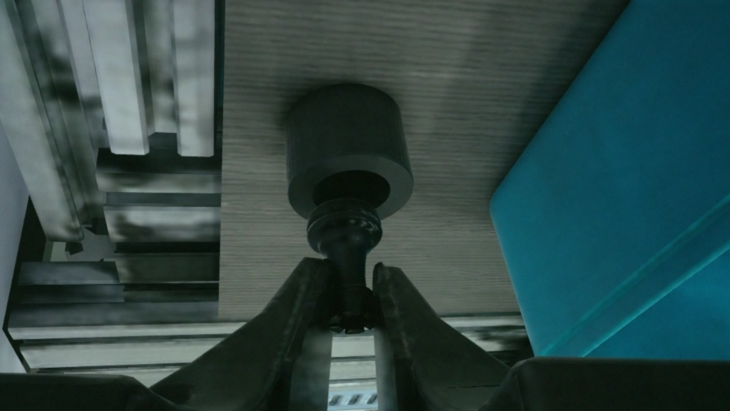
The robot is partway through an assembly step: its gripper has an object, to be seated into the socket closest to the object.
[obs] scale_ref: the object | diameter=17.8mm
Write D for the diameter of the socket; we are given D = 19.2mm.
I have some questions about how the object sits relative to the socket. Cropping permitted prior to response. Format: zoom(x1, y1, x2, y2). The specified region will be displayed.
zoom(190, 60, 460, 330)
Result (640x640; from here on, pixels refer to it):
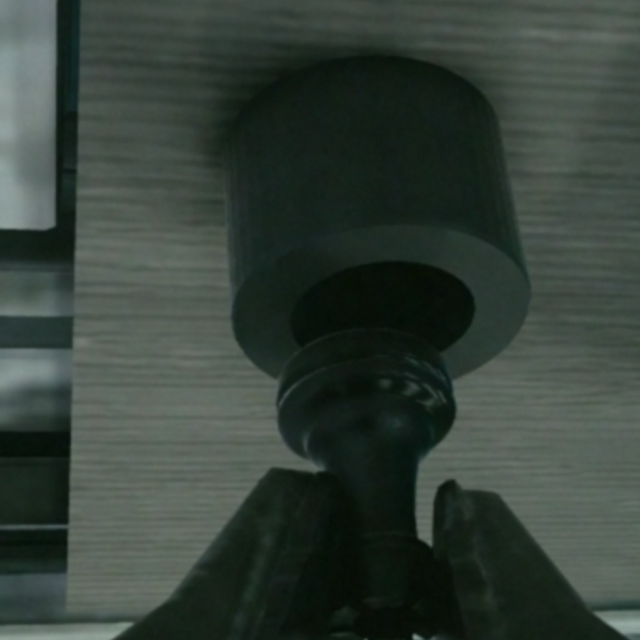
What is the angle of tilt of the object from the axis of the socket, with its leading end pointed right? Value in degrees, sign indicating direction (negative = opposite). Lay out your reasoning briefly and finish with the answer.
Leading end at x=362, y=378
20 mm back along its center line: x=380, y=553
If it were straight, that would be at x=382, y=558
The difference has a component of 1.5 px left
At about 10.81 px/mm, that's 1.5 / 10.81 = 0.1 mm
Its tail end leans asin(0.1 / 20) = 0° that way
Final answer: 0
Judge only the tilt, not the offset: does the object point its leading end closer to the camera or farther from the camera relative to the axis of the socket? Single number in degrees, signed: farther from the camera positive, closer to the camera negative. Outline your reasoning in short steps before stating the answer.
If it were straight, the object would be seen about 57° from end-on
It's seen about 54° from end-on
Its tail end leans 57 - 54 = 3° closer to the camera, so its leading end points farther from the camera
Final answer: 3
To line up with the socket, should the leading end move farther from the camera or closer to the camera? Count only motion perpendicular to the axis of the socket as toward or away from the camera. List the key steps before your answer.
Leading end at x=362, y=378, socket at x=382, y=318
Gap along the axis ≈ 7.7 mm
Pushed straight in, it lands at x=355, y=316
Its miss has a component of 4.9 px closer to the camera
Scale that way ≈ 5.57 px/mm
Offset = 4.9 / 5.57 = 0.9 mm
Final answer: farther
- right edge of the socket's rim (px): x=475, y=307
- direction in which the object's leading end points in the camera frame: [-0.10, -0.80, 0.60]
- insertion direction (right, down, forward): [-0.11, -0.82, 0.56]
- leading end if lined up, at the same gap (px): x=390, y=380
